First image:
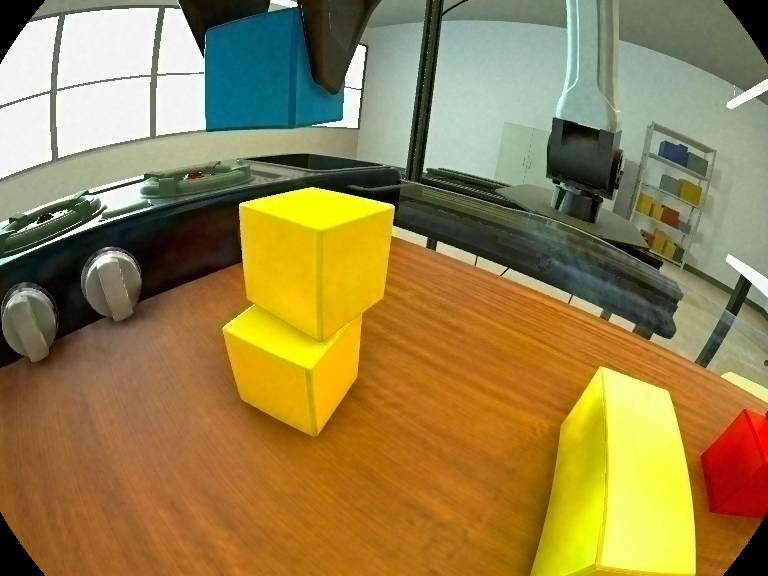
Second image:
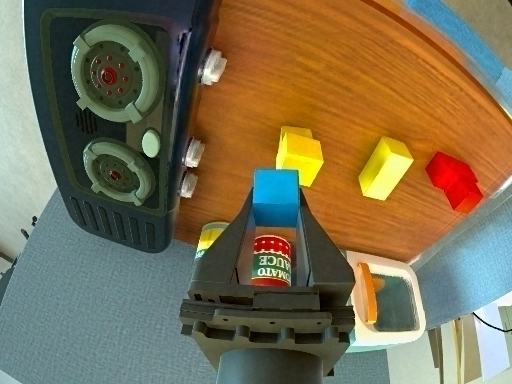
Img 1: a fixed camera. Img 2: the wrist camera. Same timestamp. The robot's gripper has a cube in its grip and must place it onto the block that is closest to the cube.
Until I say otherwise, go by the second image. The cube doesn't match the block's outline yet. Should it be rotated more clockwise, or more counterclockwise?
It should be rotated more clockwise.

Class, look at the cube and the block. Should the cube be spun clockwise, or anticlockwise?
clockwise

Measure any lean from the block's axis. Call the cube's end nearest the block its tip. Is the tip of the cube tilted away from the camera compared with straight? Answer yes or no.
no

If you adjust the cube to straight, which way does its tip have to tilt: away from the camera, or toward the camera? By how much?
Away from the camera, 5.9 degrees

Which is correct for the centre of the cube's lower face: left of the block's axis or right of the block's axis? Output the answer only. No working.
left

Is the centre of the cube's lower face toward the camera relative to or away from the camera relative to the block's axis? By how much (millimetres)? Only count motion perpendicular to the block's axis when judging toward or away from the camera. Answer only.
toward, 6.8 mm

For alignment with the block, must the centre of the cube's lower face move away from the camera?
yes

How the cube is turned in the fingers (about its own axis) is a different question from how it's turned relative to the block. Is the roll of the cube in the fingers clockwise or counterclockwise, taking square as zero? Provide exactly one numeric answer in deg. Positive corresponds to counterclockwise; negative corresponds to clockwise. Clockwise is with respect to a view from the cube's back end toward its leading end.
-0.9
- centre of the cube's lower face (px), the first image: (275, 124)
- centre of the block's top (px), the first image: (316, 202)
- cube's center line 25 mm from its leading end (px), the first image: (278, 39)
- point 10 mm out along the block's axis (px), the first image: (318, 163)
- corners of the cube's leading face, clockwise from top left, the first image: (203, 132), (265, 120), (344, 121), (292, 129)
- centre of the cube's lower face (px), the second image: (276, 182)
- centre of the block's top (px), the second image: (299, 170)
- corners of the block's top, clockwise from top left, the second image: (286, 151), (324, 161), (310, 187), (275, 179)
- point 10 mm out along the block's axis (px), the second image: (299, 179)
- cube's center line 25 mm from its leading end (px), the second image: (275, 211)
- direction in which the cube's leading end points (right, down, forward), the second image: [0.08, -0.79, 0.61]
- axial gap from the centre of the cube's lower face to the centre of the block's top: 20.0 mm
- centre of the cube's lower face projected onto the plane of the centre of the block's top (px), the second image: (277, 164)
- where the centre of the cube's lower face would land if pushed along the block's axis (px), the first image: (274, 191)

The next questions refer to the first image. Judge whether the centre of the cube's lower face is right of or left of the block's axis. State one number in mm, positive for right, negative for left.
-11.6
